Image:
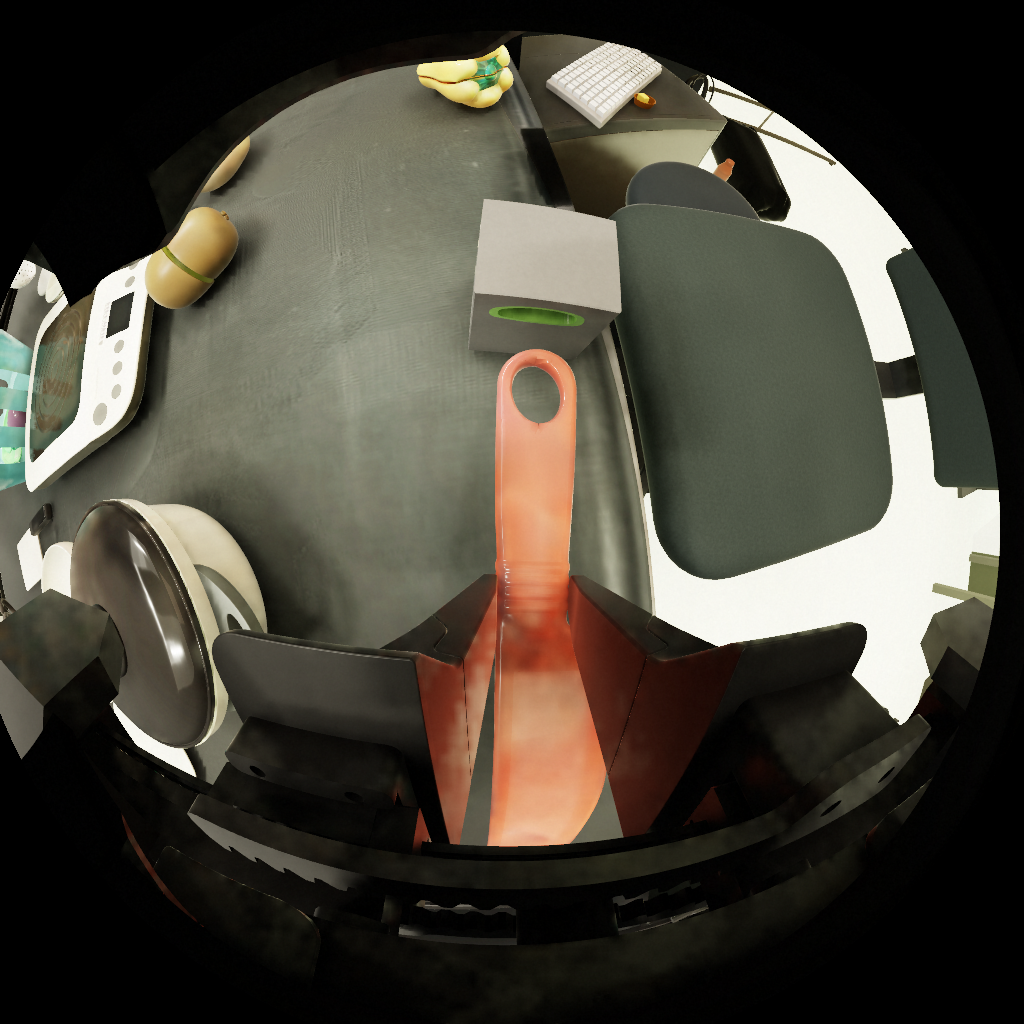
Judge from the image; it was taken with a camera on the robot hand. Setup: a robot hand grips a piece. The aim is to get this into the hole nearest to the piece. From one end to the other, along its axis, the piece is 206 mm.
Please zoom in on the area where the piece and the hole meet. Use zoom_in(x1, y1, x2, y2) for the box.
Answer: zoom_in(290, 140, 740, 590)
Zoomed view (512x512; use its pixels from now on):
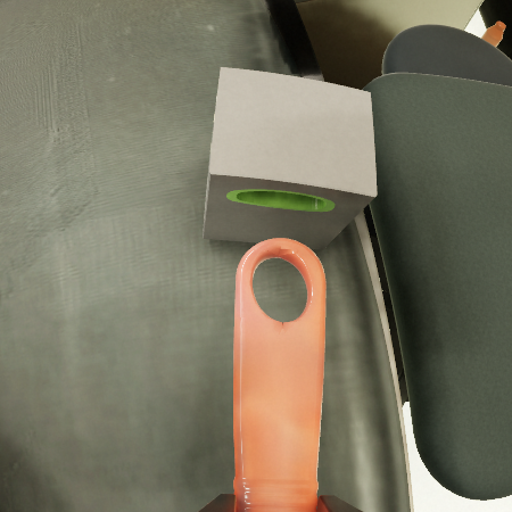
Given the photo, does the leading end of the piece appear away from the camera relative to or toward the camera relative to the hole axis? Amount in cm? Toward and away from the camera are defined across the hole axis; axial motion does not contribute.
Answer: 0.4 cm toward
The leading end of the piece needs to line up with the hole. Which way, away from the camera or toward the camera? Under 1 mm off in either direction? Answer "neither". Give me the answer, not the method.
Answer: Away
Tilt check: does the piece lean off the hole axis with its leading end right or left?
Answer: Left
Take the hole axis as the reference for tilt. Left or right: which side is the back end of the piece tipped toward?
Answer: Right
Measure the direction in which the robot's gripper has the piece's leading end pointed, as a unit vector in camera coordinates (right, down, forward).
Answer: [0.00, -1.00, 0.01]
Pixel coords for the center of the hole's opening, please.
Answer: (281, 199)
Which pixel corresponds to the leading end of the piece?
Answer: (281, 240)
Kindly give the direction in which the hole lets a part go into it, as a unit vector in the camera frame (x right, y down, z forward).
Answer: [0.05, -1.00, -0.06]
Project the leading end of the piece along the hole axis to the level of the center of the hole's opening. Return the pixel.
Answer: (283, 194)
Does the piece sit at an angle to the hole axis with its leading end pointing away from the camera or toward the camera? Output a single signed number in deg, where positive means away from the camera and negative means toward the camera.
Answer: 4.1
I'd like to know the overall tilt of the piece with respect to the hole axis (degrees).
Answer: 5.1
